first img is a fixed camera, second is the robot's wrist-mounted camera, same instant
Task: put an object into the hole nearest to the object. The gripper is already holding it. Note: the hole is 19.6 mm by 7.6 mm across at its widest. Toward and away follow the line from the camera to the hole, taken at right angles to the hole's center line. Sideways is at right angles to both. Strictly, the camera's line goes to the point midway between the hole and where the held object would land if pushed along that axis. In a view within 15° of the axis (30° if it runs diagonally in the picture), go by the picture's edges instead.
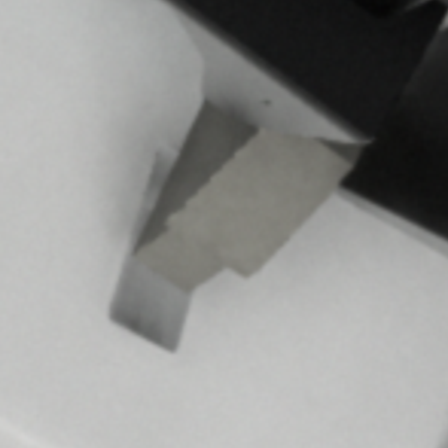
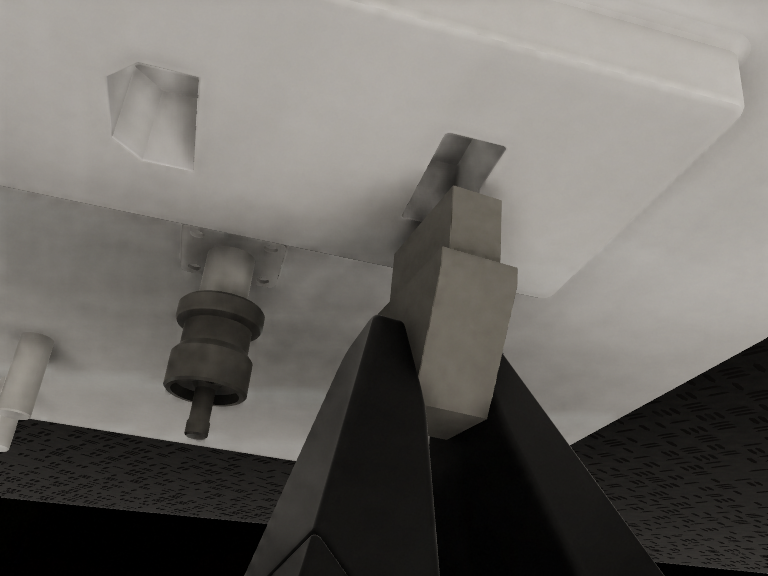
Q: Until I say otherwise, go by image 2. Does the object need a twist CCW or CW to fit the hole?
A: It needs a 7.1° twist CCW.
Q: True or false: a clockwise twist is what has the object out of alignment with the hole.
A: True
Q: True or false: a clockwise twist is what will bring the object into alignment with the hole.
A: False
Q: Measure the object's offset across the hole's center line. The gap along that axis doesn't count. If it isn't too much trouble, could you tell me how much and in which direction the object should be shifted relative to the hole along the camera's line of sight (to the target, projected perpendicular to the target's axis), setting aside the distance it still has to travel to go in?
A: 3.4 mm toward the camera
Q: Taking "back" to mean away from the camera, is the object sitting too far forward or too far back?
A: too far back
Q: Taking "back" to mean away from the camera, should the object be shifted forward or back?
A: forward
